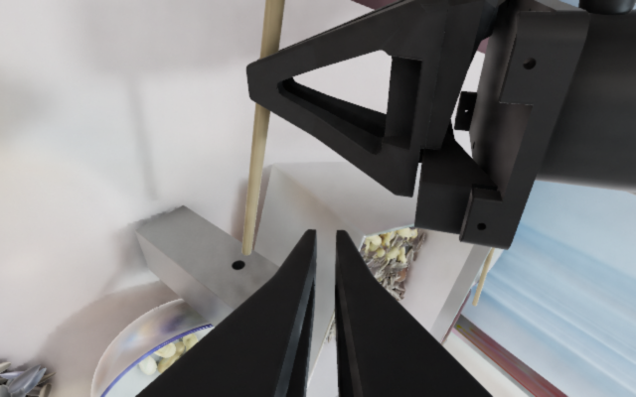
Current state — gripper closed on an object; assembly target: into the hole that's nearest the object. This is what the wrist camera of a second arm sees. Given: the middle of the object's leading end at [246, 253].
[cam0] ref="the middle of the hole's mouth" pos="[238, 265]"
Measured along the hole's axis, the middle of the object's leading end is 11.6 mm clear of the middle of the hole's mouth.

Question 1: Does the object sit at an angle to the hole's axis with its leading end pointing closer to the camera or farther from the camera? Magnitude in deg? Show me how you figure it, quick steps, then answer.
If it were straight, the object would be seen about 48° from end-on
It's seen about 44° from end-on
Its rear end leans 48 - 44 = 4° closer to the camera, so its leading end points farther from the camera
Final answer: farther, 4°
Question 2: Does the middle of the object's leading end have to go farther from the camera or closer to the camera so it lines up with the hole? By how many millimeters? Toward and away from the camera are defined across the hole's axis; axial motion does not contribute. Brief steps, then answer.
Leading end at [246, 253], hole at [238, 265]
Gap along the axis ≈ 11.6 mm
Pushed straight in, it lands at [248, 267]
Its miss has a component of 4.0 px closer to the camera
Scale that way ≈ 1.15 px/mm
Offset = 4.0 / 1.15 = 3.5 mm
Final answer: farther, 3.5 mm
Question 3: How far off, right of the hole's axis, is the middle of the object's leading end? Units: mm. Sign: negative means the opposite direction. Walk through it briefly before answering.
Leading end at [246, 253], hole at [238, 265]
Gap along the axis ≈ 11.6 mm
Pushed straight in, it lands at [248, 267]
Its miss has a component of 9.5 px right
Scale that way ≈ 1.68 px/mm
Offset = 9.5 / 1.68 = 5.7 mm
Final answer: 5.7
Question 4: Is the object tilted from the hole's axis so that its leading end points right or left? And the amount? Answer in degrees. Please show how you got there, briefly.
Leading end at [246, 253]
50 mm back along its center line: [254, 184]
If it were straight, that would be at [235, 181]
The difference has a component of 17.7 px right
At about 1.99 px/mm, that's 17.7 / 1.99 = 8.9 mm
Its rear end leans asin(8.9 / 50) = 10° that way, so its leading end points left
Final answer: left, 10°
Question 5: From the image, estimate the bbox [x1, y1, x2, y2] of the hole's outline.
[232, 260, 244, 269]
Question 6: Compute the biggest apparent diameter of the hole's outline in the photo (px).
13 px
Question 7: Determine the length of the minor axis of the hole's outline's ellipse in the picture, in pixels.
8 px
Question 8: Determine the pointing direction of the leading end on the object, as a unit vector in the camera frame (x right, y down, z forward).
[-0.19, 0.79, 0.58]
